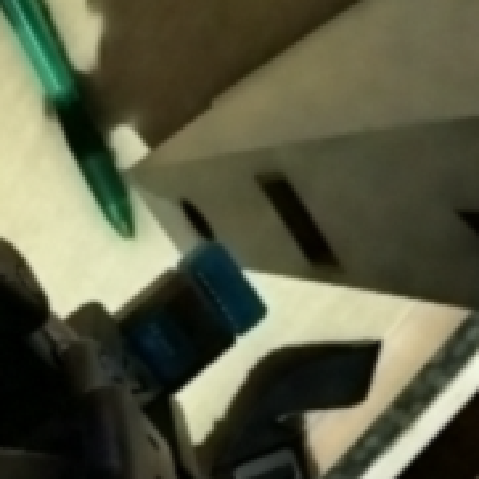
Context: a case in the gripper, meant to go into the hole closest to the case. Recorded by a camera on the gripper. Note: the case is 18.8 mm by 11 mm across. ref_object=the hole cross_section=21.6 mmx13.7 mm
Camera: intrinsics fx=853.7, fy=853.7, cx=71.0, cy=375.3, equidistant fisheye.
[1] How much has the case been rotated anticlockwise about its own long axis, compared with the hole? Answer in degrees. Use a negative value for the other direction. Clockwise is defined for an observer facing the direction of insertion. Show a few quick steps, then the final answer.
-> Across its leading end, its midline runs from [212, 239] to [263, 310]
Matched to the hole, that would run from [212, 239] to [262, 310]
So it's rolled about 1° anticlockwise
Answer: +1
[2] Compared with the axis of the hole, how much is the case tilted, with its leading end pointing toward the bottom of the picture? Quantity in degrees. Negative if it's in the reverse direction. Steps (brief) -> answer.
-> Leading end at [238, 275]
20 mm back along its center line: [164, 336]
If it were straight, that would be at [162, 334]
The difference has a component of 2.3 px toward the bottom of the picture
At about 4.99 px/mm, that's 2.3 / 4.99 = 0.5 mm
Its back end leans asin(0.5 / 20) = 1° that way, so its leading end points toward the top of the picture
Answer: -1
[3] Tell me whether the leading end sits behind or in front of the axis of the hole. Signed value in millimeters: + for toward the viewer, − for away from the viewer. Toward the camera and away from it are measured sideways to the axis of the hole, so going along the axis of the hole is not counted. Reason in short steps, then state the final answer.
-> Leading end at [238, 275], hole at [299, 223]
Gap along the axis ≈ 17.7 mm
Pushed straight in, it lands at [301, 225]
Its miss has a component of 0.2 px toward the viewer
Scale that way ≈ 1.69 px/mm
Offset = 0.2 / 1.69 = 0.1 mm
Answer: +0.1
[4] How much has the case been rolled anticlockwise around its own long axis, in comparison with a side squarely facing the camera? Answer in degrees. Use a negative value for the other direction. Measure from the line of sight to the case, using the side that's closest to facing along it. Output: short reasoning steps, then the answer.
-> Across its leading end, its midline runs from [212, 239] to [263, 310]
Square to the camera, that would run from [209, 240] to [267, 310]
So it's rolled about 16° clockwise
Answer: -16
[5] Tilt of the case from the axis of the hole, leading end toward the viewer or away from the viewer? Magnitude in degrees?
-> 0 deg
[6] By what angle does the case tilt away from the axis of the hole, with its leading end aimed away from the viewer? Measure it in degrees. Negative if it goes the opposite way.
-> 0
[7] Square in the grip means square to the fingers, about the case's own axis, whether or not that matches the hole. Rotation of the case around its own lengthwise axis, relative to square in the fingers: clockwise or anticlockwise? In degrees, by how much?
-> anticlockwise, 1 deg
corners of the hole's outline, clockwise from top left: [258, 181], [286, 179], [340, 266], [310, 262]
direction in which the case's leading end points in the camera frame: [0.77, -0.64, 0.04]
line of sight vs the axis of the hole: 69 deg
